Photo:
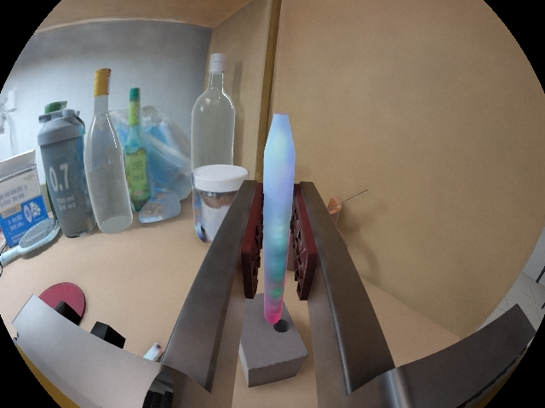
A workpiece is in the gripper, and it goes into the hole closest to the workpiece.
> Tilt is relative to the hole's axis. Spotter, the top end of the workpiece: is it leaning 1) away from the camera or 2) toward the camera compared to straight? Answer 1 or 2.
2
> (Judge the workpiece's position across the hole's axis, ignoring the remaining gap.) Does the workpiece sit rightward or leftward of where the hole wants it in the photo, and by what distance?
Leftward, 7.1 mm
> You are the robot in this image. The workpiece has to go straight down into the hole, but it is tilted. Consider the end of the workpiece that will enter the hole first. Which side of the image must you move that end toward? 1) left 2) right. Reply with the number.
1
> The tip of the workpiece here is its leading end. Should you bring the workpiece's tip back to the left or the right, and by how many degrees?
The left, 3°
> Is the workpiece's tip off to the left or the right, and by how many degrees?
The right, 3°
